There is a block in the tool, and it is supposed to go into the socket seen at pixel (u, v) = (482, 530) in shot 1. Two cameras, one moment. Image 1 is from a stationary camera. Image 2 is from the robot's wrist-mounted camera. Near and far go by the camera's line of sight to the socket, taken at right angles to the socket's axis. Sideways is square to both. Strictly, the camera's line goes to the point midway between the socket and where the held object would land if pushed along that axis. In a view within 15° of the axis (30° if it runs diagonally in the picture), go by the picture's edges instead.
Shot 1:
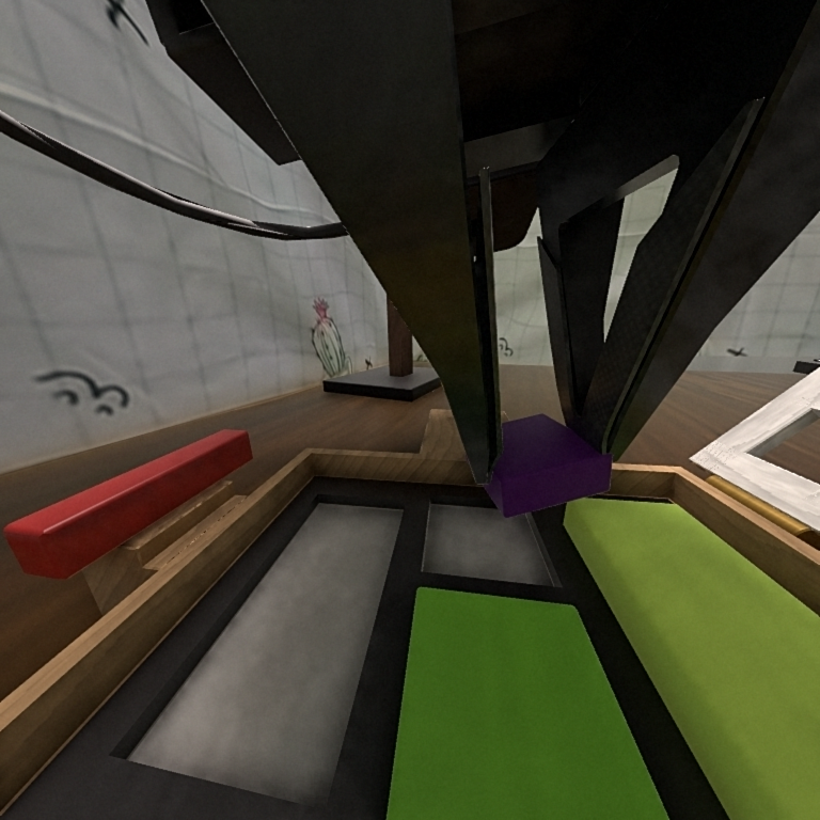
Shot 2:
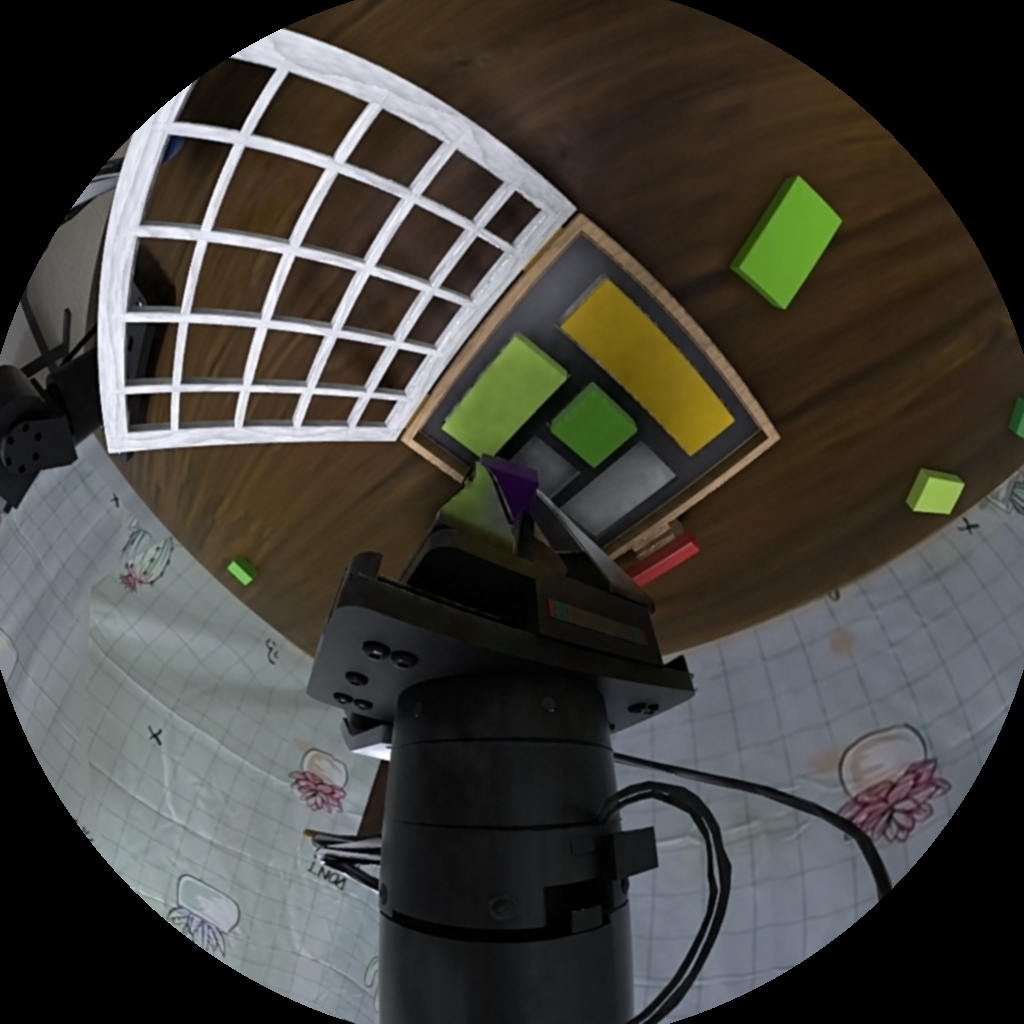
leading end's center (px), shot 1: (527, 474)
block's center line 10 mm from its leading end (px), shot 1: (526, 443)
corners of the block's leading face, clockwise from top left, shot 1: (465, 461), (543, 442), (611, 492), (505, 520)
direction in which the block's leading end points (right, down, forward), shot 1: [0.18, 0.92, 0.35]
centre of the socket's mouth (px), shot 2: (538, 473)
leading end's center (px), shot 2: (500, 483)
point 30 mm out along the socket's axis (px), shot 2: (531, 510)
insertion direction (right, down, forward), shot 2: [0.16, -0.62, 0.77]
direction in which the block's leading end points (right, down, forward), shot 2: [-0.02, -0.64, 0.77]
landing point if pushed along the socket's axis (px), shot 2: (504, 470)
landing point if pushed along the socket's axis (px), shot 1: (523, 509)
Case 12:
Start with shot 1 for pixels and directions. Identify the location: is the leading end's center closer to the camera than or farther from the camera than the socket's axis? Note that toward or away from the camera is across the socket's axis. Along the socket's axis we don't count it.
farther
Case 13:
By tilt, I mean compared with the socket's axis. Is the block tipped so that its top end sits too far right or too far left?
left
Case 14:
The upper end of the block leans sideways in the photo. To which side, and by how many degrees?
Left, 7°
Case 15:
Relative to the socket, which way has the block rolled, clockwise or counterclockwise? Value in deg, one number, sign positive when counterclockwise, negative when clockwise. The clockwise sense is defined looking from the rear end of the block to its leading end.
16
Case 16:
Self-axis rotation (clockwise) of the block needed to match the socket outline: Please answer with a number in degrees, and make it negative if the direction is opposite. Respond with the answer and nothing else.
16
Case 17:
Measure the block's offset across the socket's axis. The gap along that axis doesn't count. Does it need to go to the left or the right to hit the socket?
left
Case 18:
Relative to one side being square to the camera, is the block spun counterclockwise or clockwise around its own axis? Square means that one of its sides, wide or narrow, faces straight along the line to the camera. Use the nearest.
counterclockwise
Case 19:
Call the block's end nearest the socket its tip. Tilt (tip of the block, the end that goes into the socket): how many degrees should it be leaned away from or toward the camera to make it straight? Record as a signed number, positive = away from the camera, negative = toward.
-8°
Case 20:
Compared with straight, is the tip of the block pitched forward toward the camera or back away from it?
The tip is pitched back away from the camera.
